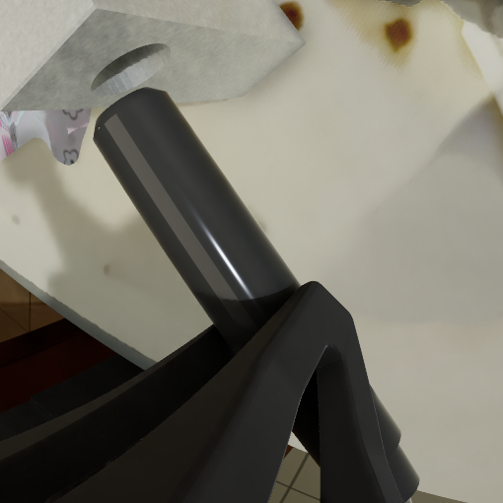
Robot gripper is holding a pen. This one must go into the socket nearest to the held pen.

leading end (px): (123, 105)
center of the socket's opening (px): (131, 71)
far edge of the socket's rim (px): (138, 85)
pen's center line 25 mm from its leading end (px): (187, 201)

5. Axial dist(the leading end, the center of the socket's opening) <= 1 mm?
no
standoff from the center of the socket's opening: 7.6 mm
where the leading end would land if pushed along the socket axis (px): (108, 77)

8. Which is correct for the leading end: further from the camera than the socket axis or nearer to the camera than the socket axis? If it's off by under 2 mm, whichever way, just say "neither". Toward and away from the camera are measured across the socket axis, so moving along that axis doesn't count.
nearer

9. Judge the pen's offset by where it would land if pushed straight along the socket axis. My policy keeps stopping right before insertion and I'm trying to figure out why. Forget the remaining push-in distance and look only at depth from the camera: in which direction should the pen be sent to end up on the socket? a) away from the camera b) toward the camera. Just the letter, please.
a

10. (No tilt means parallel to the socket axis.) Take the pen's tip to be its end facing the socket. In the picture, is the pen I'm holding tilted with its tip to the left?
Yes

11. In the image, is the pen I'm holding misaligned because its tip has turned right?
No

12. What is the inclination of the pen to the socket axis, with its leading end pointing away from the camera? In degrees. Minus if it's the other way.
-6

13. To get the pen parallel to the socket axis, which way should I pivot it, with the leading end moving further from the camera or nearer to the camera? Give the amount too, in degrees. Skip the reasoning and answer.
6° further
